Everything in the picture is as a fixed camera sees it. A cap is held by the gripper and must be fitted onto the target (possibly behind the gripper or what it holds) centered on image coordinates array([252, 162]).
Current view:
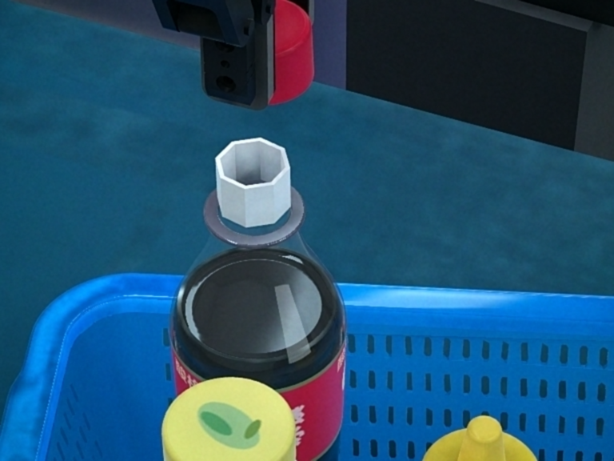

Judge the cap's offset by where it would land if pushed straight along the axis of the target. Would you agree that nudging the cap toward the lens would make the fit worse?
No
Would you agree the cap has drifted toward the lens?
No
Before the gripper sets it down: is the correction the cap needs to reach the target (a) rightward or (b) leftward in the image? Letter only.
b
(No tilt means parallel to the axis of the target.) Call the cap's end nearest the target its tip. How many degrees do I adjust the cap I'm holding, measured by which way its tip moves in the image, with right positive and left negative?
-2°
